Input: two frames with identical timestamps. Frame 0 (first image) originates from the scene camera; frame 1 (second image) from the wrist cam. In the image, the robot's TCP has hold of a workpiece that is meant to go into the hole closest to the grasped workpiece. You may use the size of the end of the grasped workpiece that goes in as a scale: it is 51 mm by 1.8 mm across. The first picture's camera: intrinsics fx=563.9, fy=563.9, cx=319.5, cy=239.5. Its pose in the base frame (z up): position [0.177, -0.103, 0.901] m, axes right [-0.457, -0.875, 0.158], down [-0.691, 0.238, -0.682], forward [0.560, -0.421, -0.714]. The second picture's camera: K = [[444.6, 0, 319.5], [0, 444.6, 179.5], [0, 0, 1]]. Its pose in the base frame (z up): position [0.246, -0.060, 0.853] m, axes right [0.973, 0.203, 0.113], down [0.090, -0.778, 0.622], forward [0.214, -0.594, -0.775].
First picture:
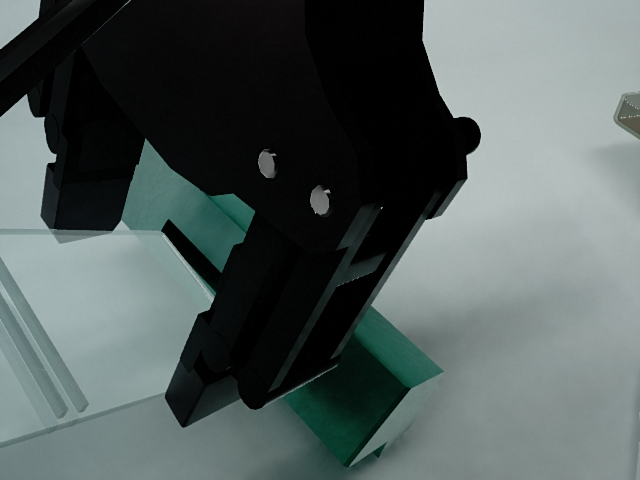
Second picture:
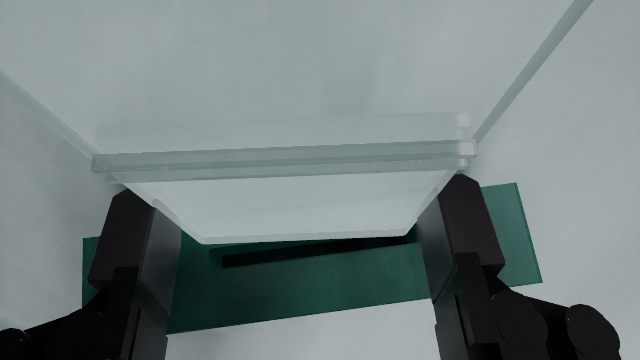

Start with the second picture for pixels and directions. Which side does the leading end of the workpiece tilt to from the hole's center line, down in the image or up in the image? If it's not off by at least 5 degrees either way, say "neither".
neither
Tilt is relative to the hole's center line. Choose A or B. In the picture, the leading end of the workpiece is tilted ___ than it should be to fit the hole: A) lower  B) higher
A
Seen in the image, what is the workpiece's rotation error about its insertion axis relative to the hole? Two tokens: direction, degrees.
clockwise 5
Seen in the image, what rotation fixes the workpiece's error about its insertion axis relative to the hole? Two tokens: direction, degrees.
anticlockwise 5
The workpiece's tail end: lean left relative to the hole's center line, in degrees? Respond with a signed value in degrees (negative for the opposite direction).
1
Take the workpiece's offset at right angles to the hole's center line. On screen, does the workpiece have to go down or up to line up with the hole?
Down
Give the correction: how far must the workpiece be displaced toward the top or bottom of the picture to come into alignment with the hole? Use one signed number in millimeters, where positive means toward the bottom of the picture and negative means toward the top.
+1.5 mm
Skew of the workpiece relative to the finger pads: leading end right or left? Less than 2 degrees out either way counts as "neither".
neither
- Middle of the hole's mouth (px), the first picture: (218, 282)
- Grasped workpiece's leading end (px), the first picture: (209, 294)
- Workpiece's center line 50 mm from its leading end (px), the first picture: (36, 315)
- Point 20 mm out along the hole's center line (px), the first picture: (166, 283)
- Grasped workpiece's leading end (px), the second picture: (303, 236)
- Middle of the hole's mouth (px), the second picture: (314, 245)
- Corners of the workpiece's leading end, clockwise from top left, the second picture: (201, 237), (404, 229), (405, 236), (201, 244)
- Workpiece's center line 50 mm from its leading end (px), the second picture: (288, 162)
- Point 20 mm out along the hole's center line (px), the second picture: (314, 232)
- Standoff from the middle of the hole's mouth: 4.6 mm
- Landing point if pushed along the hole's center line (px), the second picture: (303, 239)
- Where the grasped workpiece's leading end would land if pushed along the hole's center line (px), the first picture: (220, 293)
